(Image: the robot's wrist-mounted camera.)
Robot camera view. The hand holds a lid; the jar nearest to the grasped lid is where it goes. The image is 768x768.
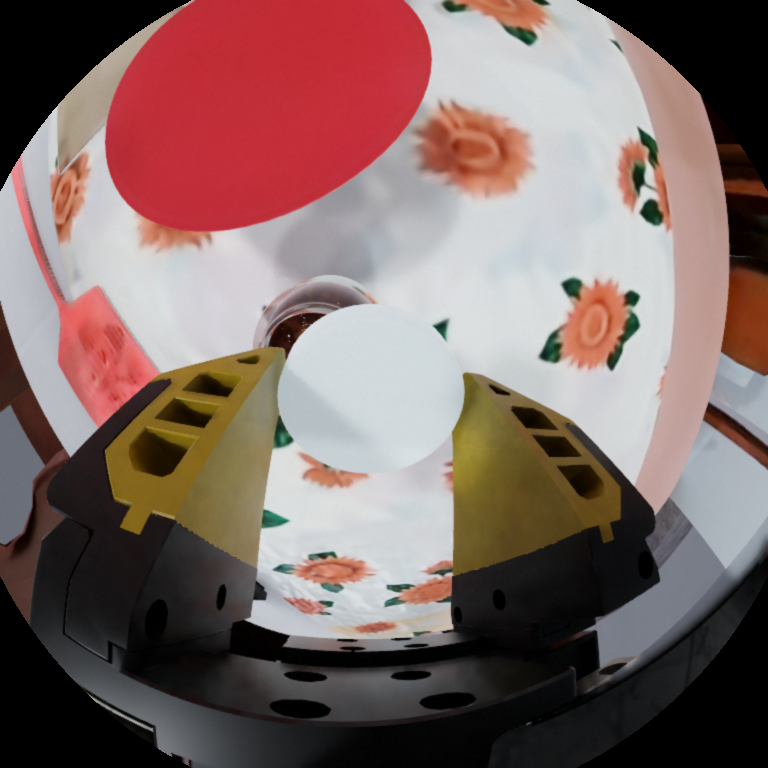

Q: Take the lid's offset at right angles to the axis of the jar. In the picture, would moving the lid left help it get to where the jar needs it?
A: Yes
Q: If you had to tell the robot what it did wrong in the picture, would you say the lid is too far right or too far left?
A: I'd say it's too far right.
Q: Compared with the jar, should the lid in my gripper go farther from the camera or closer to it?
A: It should go farther from the camera.
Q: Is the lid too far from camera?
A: No
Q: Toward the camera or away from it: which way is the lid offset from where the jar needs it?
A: Toward
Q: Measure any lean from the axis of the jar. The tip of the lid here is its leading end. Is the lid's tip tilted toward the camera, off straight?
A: Yes.
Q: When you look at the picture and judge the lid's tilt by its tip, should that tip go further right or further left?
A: The tip should go further right.
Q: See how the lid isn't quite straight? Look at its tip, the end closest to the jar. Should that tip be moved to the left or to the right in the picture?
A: Right
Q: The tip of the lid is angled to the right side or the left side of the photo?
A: It is angled to the left side.
